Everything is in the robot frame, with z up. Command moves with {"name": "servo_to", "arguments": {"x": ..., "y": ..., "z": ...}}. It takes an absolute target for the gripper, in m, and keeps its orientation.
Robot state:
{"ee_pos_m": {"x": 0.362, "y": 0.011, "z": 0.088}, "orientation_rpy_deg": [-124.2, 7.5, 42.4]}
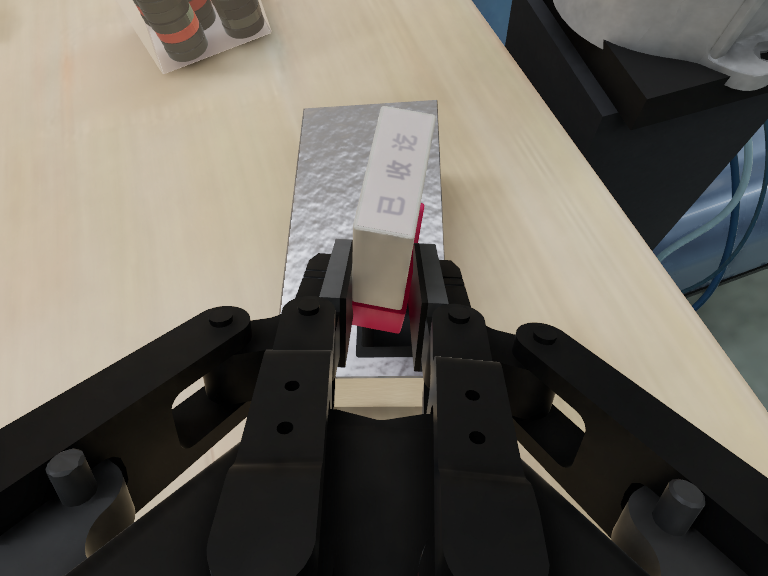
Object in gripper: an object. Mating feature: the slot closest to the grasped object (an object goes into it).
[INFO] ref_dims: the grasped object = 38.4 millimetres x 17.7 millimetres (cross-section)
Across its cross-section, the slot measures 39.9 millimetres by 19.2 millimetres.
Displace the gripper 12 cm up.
{"name": "servo_to", "arguments": {"x": 0.362, "y": 0.011, "z": 0.208}}
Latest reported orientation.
[-124.2, 7.5, 42.4]
